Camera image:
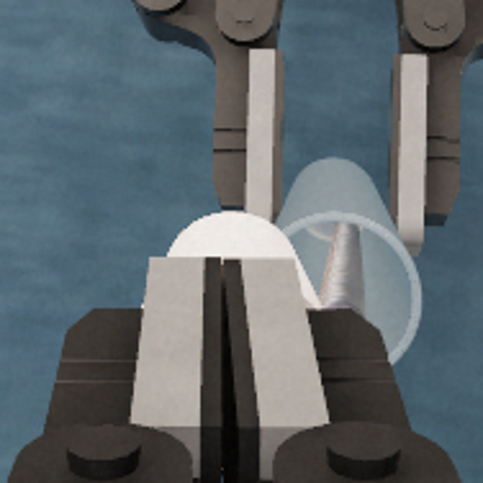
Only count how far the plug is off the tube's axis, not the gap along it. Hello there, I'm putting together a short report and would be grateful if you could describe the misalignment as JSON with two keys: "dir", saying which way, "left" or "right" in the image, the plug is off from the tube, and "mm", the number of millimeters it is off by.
{"dir": "left", "mm": 11.7}
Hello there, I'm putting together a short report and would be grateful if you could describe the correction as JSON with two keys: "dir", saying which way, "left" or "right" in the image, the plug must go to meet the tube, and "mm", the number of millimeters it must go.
{"dir": "right", "mm": 11.7}
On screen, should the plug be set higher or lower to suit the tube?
lower
